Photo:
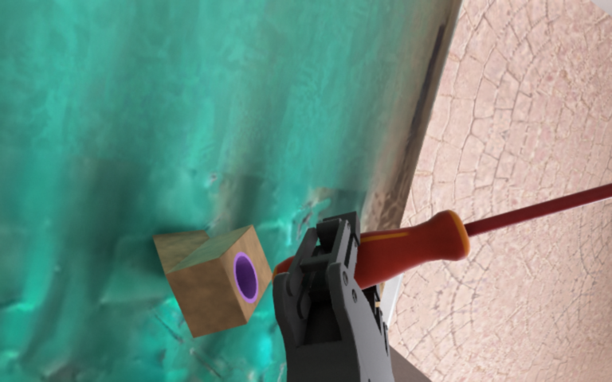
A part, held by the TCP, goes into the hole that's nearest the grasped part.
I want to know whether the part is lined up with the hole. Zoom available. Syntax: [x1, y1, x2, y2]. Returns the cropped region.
[150, 122, 410, 382]
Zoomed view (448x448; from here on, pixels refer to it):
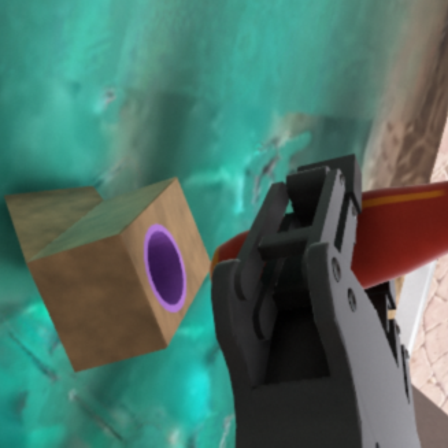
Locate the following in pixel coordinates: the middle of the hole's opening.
[166, 267]
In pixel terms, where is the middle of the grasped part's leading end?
[215, 280]
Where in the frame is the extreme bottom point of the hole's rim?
[175, 304]
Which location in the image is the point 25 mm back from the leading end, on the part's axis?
[290, 259]
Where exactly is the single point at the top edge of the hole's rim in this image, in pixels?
[157, 230]
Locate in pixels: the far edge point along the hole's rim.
[180, 263]
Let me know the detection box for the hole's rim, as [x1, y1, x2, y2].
[147, 230, 183, 305]
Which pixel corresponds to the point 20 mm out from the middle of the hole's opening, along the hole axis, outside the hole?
[218, 252]
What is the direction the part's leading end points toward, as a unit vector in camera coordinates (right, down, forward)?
[-0.93, 0.31, 0.18]
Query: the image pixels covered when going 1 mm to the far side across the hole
1.2
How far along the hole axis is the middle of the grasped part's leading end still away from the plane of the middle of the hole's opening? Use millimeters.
22.8 mm
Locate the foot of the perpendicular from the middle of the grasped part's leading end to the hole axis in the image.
[225, 249]
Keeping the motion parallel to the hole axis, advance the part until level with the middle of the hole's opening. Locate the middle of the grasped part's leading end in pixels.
[150, 298]
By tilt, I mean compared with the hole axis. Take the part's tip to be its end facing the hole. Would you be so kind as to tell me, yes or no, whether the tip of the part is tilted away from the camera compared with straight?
No
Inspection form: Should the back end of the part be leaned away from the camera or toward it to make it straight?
The back end should be leaned 2° toward the camera.
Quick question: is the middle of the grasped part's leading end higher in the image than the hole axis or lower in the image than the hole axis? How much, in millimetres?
8.5 mm lower
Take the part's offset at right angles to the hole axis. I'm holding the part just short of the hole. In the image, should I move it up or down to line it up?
up
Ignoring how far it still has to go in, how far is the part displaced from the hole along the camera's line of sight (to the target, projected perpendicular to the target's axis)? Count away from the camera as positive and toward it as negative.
-16.7 mm
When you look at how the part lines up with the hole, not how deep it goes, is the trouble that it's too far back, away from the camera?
No
